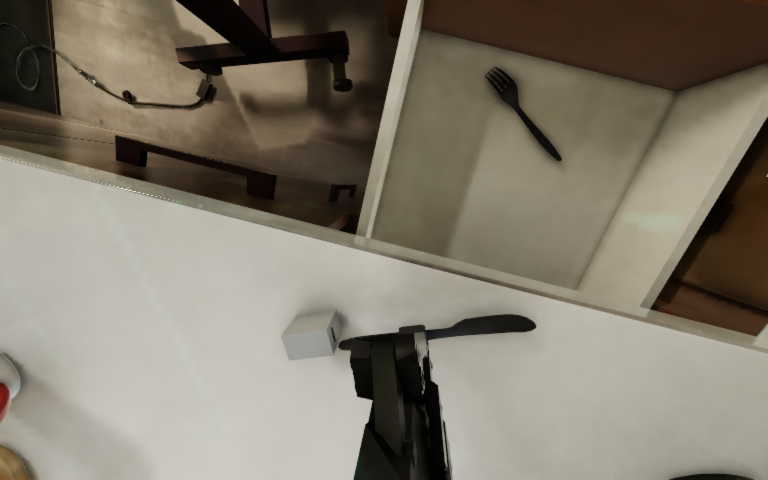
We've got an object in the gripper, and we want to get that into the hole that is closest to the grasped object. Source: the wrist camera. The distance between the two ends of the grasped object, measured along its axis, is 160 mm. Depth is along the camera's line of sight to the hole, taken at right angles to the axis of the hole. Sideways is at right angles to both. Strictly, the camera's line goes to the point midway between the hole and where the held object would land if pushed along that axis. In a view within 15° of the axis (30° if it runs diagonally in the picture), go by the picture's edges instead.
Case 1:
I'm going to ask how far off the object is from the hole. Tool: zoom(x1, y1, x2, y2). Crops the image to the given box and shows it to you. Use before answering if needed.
zoom(300, 300, 400, 400)
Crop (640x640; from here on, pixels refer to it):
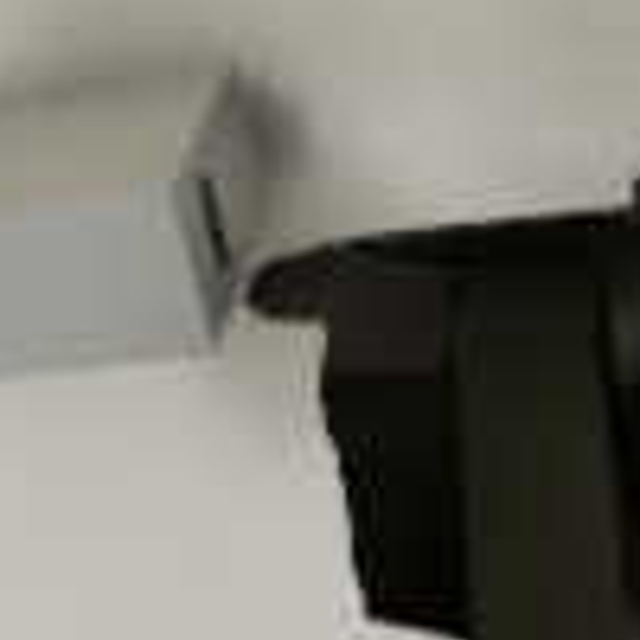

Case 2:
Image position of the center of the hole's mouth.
[214, 222]

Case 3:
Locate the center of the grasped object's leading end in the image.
[246, 295]

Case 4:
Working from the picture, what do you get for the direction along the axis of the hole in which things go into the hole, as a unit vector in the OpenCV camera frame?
[-0.98, 0.16, 0.10]

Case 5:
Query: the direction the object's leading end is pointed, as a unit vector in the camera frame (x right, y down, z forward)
[-0.98, 0.17, 0.10]

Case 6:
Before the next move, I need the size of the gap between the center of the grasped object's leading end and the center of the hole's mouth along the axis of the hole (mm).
2.5

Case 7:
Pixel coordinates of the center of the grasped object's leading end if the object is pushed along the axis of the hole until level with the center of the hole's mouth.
[228, 297]

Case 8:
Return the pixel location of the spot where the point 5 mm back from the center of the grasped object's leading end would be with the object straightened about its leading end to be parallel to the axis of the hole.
[282, 290]
